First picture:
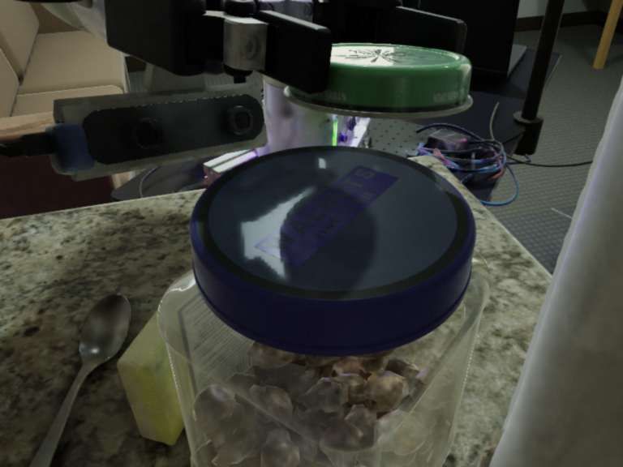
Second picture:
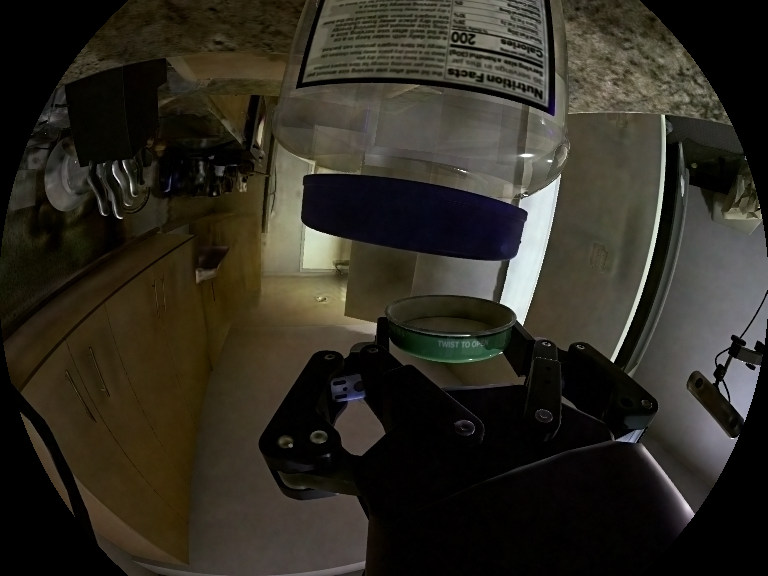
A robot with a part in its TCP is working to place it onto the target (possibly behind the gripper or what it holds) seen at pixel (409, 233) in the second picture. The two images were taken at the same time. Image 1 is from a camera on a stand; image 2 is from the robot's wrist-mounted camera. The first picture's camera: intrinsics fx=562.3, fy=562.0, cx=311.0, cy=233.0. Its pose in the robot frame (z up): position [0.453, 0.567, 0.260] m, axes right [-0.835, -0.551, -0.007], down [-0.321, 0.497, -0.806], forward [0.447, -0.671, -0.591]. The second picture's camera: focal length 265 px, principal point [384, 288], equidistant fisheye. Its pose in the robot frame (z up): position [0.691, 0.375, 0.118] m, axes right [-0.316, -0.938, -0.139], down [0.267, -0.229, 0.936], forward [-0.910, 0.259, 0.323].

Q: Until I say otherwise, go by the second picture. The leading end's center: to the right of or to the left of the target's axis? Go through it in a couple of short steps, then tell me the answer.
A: Leading end at [450, 309], target at [409, 233]
Gap along the axis ≈ 37.1 mm
Pushed straight on, it lands at [465, 244]
Its miss has a component of 57.2 px to the right
Scale that way ≈ 1.88 px/mm
Offset = 57.2 / 1.88 = 30.4 mm
Answer: right
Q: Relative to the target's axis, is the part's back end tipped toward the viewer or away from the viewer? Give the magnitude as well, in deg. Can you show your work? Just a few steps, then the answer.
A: Leading end at [450, 309]
10 mm back along its center line: [449, 325]
If it were straight, that would be at [446, 324]
The difference has a component of 0.7 px toward the viewer
At about 0.73 px/mm, that's 0.7 / 0.73 = 1.0 mm
Its back end leans asin(1.0 / 10) = 6° that way, so its leading end points away from the viewer
Answer: 6 degrees toward
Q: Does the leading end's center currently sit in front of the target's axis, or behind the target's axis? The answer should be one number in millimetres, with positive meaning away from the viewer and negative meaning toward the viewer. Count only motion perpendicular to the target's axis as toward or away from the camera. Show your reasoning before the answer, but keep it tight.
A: The second picture: leading end at [450, 309], target at [409, 233]
The first picture: leading end at [376, 97], target at [331, 208]
Let g be the gap along the axis, d the offset away from the second picture's camera, and s the offset to the right in the second picture
s ≈ 30.4 mm
In the second picture it looks 37.4 mm out along the axis: 0.99 g - 0.11 d + 0.01 s = 37.4
In the first picture it looks 17.0 mm across the axis (right is positive): 0.8 d + 0.6 s = 17.0
Solving: g = 37.3 mm, d = -1.5 mm
Answer: -1.5
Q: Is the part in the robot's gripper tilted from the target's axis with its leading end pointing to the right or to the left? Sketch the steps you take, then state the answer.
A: Leading end at [450, 309]
10 mm back along its center line: [449, 325]
If it were straight, that would be at [446, 324]
The difference has a component of 2.9 px to the right
At about 1.71 px/mm, that's 2.9 / 1.71 = 1.7 mm
Its back end leans asin(1.7 / 10) = 10° that way, so its leading end points to the left
Answer: left
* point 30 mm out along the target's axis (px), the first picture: [333, 141]
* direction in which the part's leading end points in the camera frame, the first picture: [-0.03, 0.91, 0.42]
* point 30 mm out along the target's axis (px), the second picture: [400, 285]
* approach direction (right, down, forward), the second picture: [0.14, -0.94, -0.32]
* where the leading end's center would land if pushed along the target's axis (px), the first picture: [371, 177]
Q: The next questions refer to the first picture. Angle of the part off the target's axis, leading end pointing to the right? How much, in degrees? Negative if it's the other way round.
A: -1
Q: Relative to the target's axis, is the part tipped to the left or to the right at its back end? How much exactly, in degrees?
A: 1 degree right
